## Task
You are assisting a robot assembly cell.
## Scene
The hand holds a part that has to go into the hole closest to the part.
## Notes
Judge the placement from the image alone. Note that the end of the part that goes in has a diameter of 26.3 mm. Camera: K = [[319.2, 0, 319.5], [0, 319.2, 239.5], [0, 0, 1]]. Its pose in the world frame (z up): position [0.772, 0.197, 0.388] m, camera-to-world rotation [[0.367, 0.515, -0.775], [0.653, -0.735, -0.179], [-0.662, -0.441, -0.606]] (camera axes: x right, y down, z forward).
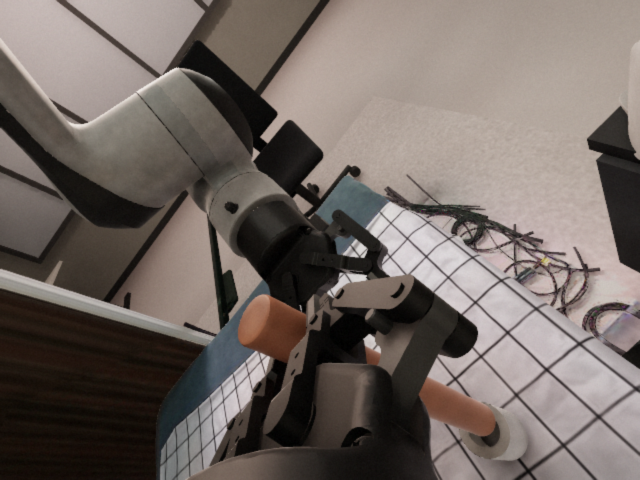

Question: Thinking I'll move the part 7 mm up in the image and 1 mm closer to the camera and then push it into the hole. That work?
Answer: No. That move goes the wrong way. Swing the part's back end 3.9° down in the image and 4.9° closer to the camera, pivoting on its leading end. Shift the part 7 mm down in the image and 1 mm closer to the camera. Then guide it straight in.
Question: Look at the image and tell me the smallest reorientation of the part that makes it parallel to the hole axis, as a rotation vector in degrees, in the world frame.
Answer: [0, 6, 0]
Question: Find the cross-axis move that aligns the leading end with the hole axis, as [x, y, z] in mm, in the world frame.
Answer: [5.4, -4.6, 0.0]
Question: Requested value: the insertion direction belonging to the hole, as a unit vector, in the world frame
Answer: [0.00, 0.00, -1.00]
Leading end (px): [480, 419]
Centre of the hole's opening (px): [482, 429]
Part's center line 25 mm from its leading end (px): [467, 413]
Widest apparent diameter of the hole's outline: 39 px
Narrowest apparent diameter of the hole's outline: 30 px
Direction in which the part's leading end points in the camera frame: [0.70, 0.49, 0.52]
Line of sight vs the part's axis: 23.9°
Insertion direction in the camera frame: [0.66, 0.44, 0.61]
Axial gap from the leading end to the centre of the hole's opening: 3 mm
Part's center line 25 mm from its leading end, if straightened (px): [470, 416]
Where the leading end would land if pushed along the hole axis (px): [481, 419]
